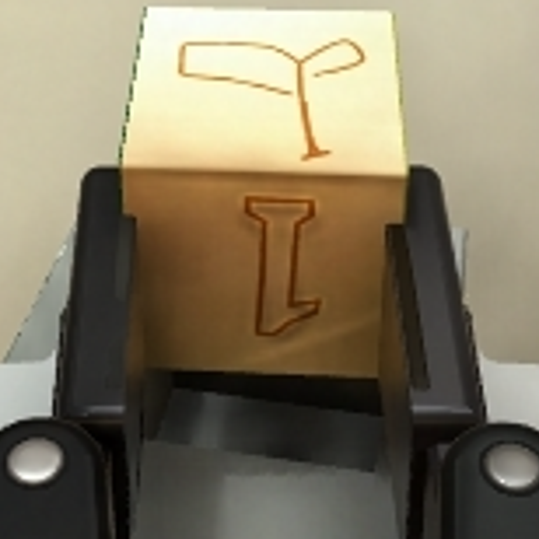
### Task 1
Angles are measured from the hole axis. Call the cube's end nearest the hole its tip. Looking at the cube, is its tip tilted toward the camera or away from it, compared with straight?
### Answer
away
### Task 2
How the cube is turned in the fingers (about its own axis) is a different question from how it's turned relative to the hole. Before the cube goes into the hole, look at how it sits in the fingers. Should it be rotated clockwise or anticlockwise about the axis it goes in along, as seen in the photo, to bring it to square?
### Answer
It should be rotated anticlockwise.
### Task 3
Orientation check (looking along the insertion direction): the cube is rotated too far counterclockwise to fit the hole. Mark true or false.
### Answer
True
